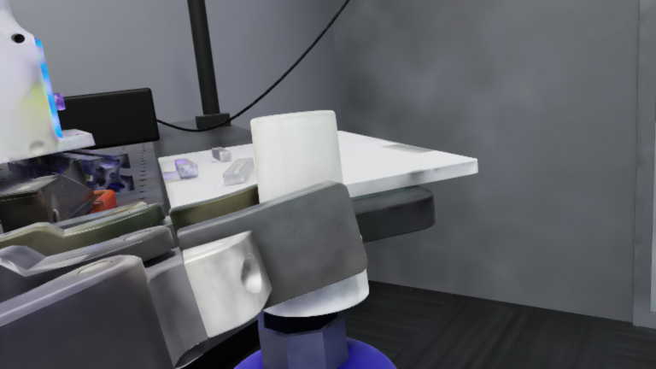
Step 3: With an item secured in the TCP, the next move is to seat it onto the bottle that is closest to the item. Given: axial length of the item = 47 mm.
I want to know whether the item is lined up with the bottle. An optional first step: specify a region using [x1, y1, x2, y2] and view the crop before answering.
[170, 39, 500, 369]
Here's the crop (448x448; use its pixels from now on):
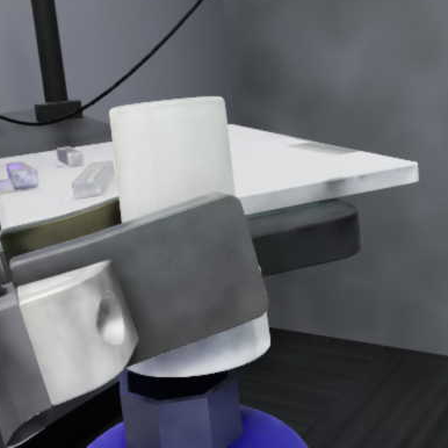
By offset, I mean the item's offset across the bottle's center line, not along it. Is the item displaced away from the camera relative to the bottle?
Yes
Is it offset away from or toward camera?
Away
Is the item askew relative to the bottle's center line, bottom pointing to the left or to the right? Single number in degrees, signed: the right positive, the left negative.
0
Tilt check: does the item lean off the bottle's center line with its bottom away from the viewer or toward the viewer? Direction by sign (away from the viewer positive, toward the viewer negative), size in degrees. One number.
-6
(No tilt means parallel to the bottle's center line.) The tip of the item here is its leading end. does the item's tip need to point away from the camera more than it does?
yes
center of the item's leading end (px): [195, 350]
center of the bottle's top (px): [177, 374]
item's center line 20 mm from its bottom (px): [184, 247]
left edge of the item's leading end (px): [119, 360]
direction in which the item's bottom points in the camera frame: [0.11, 0.99, 0.09]
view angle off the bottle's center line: 65°
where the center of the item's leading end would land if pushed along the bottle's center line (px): [197, 369]
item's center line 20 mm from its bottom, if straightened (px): [184, 249]
